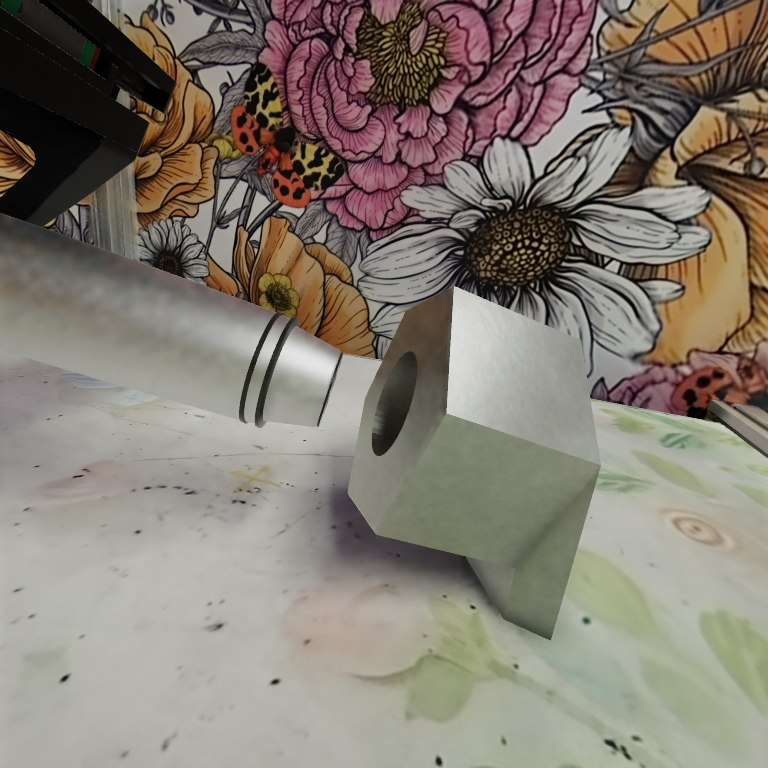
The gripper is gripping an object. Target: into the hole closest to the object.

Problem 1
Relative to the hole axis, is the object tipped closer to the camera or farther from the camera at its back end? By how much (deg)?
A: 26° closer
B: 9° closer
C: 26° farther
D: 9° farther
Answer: D

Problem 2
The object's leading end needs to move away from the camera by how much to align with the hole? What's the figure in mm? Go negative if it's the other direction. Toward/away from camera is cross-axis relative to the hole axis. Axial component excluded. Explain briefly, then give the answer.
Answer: Leading end at (331, 390), hole at (392, 402)
Gap along the axis ≈ 20.6 mm
Pushed straight in, it lands at (393, 410)
Its miss has a component of 3.0 px closer to the camera
Scale that way ≈ 0.9 px/mm
Offset = 3.0 / 0.9 = 3.3 mm
Answer: 3.3

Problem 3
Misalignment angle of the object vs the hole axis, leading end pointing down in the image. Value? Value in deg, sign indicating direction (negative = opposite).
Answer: 0

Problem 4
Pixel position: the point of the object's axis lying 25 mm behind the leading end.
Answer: (251, 363)

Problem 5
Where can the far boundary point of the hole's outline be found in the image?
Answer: (379, 398)

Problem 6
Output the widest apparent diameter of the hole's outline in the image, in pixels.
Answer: 110

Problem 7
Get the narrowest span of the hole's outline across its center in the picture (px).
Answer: 31

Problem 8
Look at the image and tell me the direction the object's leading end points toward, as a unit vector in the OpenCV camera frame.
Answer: [0.94, 0.32, 0.10]

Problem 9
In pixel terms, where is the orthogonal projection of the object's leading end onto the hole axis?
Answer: (332, 382)

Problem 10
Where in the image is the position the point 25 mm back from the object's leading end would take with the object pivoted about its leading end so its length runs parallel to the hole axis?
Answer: (249, 363)
